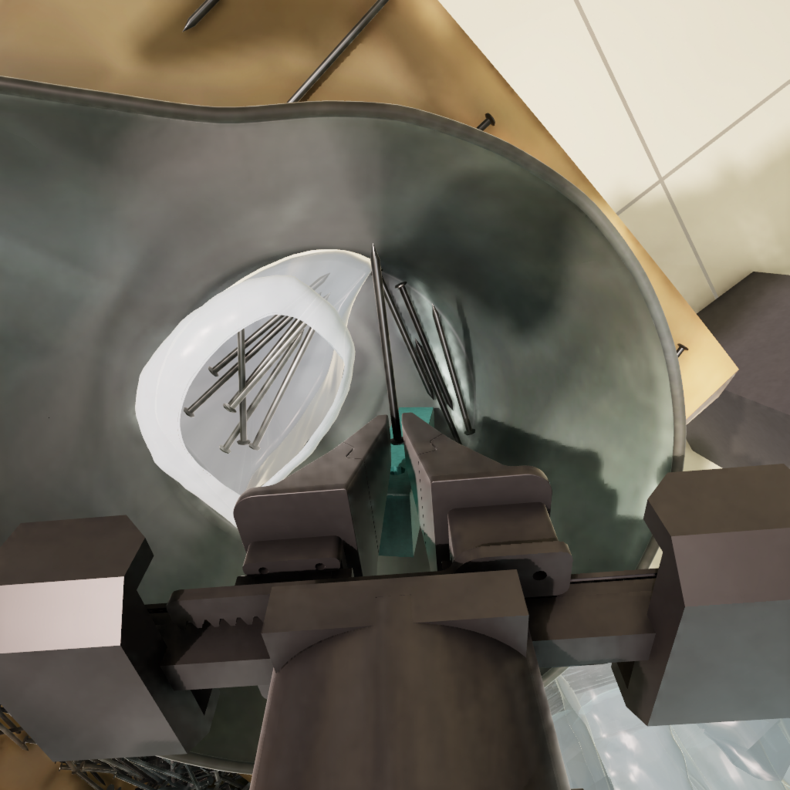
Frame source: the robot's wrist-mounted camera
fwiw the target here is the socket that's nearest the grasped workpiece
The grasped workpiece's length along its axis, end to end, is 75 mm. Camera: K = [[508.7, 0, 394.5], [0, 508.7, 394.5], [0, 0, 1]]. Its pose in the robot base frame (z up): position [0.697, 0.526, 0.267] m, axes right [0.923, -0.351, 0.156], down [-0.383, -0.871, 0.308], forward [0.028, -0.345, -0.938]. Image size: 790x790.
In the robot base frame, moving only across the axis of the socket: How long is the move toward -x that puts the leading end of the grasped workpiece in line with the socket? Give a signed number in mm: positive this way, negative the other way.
1.4
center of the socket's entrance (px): (395, 470)
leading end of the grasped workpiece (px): (398, 442)
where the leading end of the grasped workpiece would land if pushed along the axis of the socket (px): (400, 472)
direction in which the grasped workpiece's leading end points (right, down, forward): [0.12, 0.94, 0.33]
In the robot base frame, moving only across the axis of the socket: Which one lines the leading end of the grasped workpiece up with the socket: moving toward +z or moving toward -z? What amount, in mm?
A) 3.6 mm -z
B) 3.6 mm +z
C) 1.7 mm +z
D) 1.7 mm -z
D
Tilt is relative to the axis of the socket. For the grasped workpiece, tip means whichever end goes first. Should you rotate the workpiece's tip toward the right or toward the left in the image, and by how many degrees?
Toward the left, 3°
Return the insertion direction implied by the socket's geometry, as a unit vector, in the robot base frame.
[-0.30, -0.95, 0.00]
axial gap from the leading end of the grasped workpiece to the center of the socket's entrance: 12.9 mm
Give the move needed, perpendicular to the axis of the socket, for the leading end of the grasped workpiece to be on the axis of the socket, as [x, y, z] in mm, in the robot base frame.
[-1.4, 0.4, -1.7]
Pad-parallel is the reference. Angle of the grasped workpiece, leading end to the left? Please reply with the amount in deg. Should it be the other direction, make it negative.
-1
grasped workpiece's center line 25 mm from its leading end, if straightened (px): (394, 381)
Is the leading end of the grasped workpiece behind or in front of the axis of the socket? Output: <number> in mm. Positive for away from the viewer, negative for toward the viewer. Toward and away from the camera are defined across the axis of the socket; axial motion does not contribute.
-1.5
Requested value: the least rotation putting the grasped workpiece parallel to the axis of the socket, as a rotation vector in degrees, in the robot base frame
[0, 0, -3]
